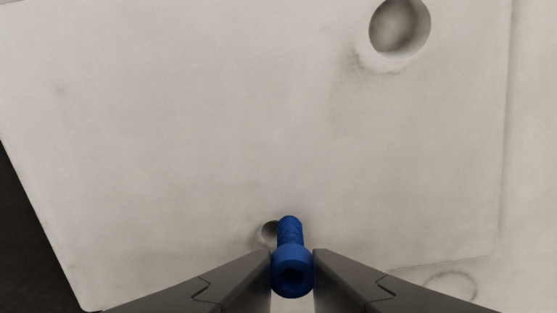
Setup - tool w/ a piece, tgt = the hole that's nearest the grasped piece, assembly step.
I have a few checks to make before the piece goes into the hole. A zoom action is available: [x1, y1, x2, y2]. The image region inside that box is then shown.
[220, 170, 360, 310]
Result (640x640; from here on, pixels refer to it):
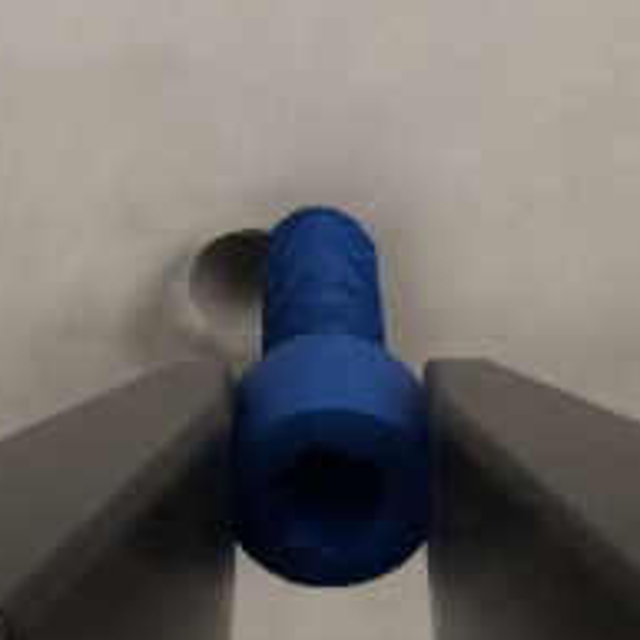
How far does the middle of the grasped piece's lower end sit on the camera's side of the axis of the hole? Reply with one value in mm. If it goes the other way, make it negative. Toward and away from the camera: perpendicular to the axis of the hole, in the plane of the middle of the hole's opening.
+3.1
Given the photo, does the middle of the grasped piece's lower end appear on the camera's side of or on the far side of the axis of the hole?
camera's side
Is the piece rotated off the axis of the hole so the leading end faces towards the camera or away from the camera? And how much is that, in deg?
away, 4°
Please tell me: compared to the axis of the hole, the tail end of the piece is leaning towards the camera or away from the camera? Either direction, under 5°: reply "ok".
ok
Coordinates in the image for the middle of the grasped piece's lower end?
[319, 256]
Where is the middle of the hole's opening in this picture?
[251, 284]
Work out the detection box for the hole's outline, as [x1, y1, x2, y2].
[190, 231, 311, 334]
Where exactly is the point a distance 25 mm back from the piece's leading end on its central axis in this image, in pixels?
[329, 469]
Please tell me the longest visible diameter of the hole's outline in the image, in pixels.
121 px
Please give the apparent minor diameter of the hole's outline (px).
103 px
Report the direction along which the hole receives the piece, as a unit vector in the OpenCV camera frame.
[-0.01, -0.40, 0.92]
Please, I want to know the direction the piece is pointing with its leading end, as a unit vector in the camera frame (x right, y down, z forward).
[0.00, -0.34, 0.94]
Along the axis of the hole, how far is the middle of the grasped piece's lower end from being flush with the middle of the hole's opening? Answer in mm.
1.5 mm
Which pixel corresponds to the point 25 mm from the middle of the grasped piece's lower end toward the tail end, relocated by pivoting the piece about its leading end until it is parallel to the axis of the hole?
[335, 492]
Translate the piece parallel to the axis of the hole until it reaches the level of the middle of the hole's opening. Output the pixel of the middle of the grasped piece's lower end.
[318, 245]
